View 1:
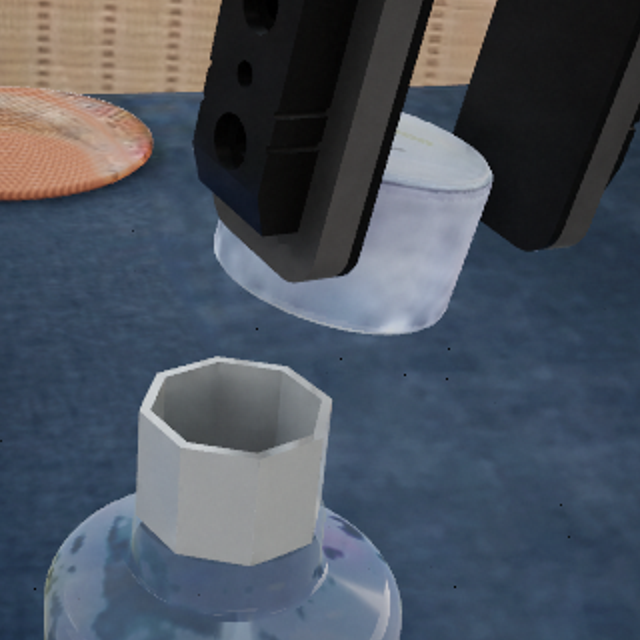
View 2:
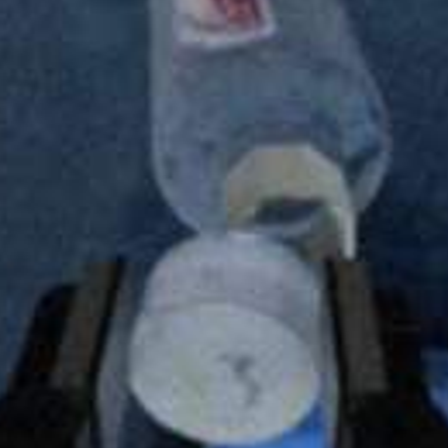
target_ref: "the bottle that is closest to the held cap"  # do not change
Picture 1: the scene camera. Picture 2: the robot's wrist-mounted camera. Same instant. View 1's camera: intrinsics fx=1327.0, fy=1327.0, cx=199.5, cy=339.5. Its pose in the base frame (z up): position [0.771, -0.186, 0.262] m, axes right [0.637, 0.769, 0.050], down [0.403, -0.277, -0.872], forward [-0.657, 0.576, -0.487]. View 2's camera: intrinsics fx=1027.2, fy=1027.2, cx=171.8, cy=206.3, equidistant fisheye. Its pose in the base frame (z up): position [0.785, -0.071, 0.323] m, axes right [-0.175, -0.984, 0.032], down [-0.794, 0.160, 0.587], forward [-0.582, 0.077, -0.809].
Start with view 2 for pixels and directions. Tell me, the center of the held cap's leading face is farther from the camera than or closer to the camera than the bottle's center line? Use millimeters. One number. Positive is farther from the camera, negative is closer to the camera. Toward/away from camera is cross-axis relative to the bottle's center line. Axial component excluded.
-3.1

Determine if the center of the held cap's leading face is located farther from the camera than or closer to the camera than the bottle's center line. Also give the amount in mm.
closer, 3.1 mm

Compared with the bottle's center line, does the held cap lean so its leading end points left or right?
right

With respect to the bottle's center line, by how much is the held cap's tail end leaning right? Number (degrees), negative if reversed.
-10

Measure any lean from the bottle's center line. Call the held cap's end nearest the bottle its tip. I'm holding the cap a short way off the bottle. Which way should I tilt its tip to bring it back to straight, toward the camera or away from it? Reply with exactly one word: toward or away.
toward

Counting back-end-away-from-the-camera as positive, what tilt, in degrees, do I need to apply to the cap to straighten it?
6 degrees

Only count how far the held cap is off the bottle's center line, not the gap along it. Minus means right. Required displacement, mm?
-12.1 mm
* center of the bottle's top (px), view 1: [238, 403]
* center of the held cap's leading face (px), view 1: [327, 279]
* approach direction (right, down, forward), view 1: [-0.05, 0.87, 0.49]
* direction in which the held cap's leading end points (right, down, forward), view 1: [-0.24, 0.86, 0.44]
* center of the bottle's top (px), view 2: [290, 247]
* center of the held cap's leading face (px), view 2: [235, 303]
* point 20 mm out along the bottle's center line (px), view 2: [303, 314]
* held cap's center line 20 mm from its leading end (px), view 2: [222, 374]
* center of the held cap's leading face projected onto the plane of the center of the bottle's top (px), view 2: [228, 245]
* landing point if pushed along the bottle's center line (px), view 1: [315, 387]

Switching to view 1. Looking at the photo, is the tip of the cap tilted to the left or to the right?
To the left.

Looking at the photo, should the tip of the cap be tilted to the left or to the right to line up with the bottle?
To the right.
